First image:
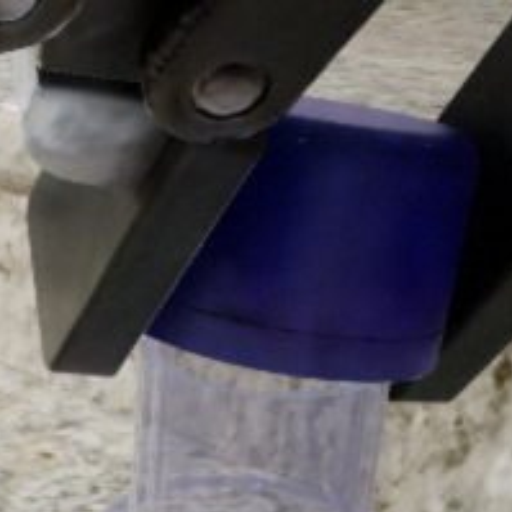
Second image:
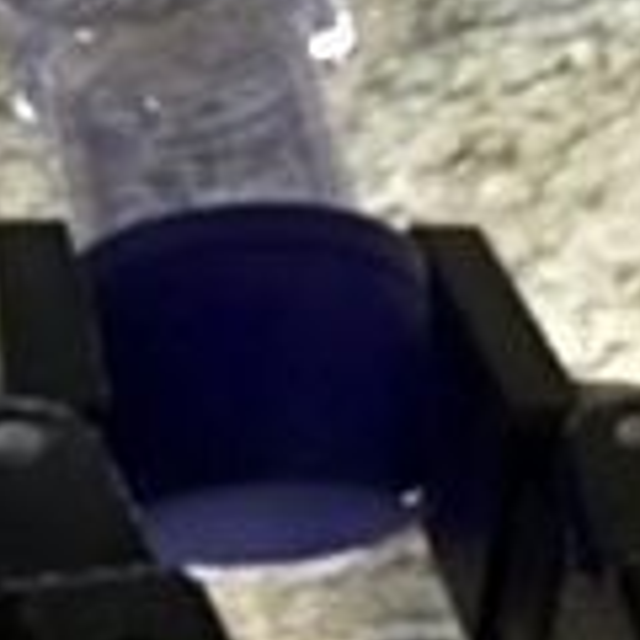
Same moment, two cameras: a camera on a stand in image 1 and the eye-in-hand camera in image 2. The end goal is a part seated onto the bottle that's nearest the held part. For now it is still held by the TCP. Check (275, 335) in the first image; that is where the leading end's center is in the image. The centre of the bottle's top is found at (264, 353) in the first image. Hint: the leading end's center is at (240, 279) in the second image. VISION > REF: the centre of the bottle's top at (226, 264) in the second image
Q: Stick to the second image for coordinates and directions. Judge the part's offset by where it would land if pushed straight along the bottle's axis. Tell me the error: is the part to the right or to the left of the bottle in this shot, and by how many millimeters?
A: To the right, 0.9 millimeters
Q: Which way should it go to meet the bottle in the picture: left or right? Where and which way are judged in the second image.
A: Left
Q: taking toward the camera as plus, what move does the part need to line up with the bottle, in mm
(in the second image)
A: -2.5 mm
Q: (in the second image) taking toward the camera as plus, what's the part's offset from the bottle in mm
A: +2.5 mm
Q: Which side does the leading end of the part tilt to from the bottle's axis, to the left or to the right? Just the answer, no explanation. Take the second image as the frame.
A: Right
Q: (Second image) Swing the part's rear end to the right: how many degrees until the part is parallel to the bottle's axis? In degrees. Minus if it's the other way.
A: 8
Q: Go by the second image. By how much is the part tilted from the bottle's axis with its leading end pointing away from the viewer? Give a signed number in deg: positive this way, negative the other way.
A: -1
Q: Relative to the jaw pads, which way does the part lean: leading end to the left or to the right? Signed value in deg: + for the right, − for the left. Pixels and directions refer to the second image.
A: 0
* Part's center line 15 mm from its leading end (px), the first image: (306, 183)
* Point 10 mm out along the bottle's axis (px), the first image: (274, 256)
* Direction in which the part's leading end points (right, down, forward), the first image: [-0.14, 0.93, 0.35]
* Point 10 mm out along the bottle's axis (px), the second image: (249, 369)
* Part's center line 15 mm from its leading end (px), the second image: (252, 447)
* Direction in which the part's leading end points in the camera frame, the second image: [0.00, -0.91, 0.42]
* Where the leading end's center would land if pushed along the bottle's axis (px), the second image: (233, 250)
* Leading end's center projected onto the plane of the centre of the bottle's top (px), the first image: (272, 362)
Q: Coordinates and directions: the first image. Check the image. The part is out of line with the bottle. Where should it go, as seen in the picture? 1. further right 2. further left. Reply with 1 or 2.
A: 2
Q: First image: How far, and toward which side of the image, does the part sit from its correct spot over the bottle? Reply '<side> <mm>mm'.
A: right 0.9mm
